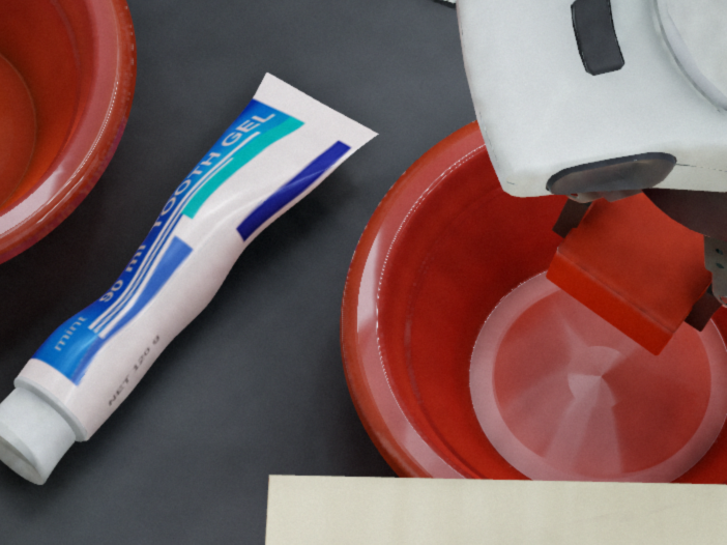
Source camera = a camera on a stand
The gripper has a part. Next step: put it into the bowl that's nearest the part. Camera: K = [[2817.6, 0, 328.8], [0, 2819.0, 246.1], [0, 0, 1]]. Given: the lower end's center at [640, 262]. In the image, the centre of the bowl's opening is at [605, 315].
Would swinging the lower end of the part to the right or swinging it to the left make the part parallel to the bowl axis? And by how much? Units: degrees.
right, 5°
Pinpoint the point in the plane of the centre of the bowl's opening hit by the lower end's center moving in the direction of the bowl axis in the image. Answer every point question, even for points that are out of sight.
[638, 274]
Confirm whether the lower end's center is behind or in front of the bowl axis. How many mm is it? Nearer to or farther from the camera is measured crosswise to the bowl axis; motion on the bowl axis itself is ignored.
behind, 17 mm
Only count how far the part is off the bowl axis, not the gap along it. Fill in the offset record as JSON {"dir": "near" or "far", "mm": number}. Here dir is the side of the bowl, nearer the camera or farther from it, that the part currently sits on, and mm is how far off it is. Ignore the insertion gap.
{"dir": "far", "mm": 17}
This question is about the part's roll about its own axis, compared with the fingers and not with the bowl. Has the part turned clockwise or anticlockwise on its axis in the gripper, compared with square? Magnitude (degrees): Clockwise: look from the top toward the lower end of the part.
clockwise, 1°
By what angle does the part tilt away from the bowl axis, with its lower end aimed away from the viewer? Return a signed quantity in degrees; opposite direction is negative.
15
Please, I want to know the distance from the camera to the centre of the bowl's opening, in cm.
95.1 cm
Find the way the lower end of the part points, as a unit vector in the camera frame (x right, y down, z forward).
[-0.01, 0.21, 0.98]
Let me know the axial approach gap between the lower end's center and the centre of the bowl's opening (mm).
9 mm
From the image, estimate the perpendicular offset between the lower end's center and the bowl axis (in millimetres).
20 mm
